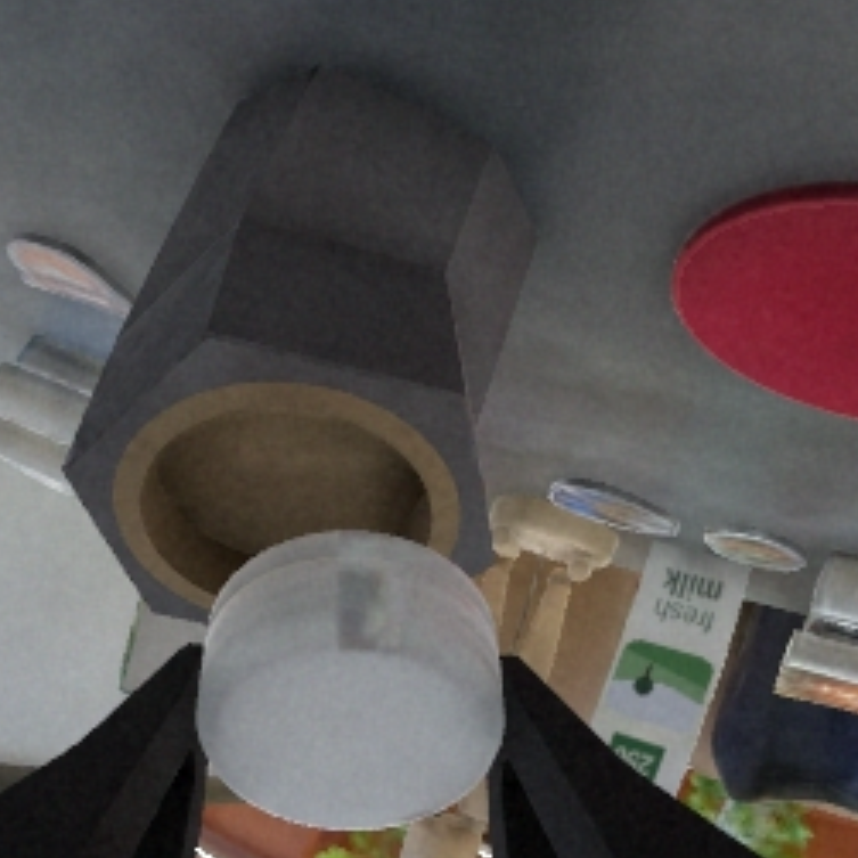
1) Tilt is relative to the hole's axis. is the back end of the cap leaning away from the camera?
no
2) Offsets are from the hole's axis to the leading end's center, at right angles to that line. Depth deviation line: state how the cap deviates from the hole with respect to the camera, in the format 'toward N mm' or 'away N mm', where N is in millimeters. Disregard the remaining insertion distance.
away 6.1 mm
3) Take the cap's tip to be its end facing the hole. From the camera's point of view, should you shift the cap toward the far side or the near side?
The near side
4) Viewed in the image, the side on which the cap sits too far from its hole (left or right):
Right
